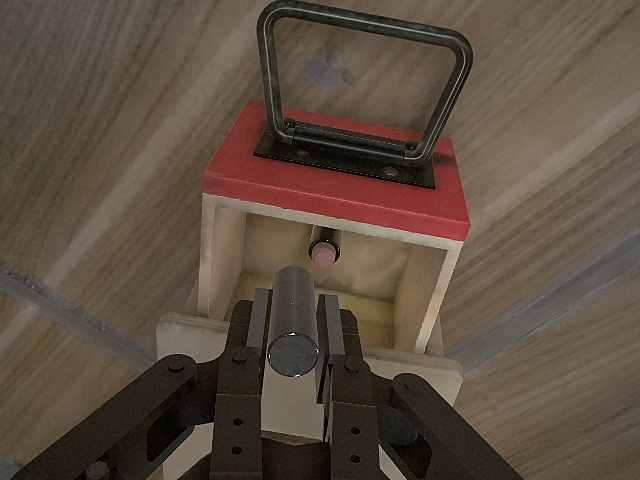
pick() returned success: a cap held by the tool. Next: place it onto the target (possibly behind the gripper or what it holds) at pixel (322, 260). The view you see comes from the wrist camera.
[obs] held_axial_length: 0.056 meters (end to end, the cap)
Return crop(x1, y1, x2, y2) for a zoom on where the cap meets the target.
crop(240, 170, 410, 340)
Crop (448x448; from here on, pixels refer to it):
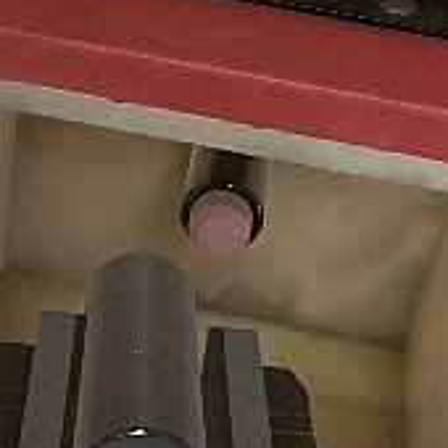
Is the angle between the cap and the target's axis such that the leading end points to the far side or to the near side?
far side
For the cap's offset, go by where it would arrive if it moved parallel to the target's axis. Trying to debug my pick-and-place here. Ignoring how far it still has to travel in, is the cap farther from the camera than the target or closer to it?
Closer
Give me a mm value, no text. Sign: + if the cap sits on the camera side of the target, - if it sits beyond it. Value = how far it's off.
4.9
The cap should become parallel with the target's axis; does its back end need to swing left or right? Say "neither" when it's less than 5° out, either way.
left
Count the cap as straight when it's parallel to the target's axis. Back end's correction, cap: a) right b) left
b
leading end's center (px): [139, 303]
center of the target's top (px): [217, 239]
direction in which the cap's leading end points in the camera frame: [-0.05, -0.36, 0.93]
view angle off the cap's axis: 26°
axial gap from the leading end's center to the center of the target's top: 28.2 mm
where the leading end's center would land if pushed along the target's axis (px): [160, 206]
